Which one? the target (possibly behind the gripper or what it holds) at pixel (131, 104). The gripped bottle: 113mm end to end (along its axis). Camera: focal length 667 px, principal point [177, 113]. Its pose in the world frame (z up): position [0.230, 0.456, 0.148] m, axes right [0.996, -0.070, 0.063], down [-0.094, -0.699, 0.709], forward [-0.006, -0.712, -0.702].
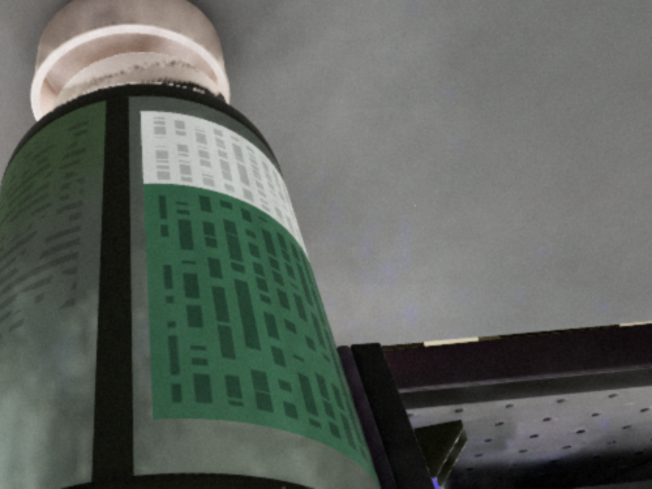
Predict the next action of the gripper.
Swing the gripped bottle's rear end 12° to the far side, pivoting on its leading end. Move the gripped bottle 2 mm left and 2 mm to the near side. Then push it straight in.
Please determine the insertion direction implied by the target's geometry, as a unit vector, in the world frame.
[0.00, 0.00, -1.00]
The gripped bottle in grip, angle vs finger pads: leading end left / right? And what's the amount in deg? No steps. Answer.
0°
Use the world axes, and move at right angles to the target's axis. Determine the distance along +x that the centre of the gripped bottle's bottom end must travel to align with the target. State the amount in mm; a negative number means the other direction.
-2
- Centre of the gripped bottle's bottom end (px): [140, 131]
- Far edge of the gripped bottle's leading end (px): [142, 200]
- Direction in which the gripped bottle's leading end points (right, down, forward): [-0.07, -0.55, 0.83]
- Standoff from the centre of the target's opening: 8 mm
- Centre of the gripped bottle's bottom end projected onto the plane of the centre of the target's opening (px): [140, 109]
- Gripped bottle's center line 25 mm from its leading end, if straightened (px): [143, 208]
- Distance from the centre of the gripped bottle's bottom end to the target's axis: 3 mm
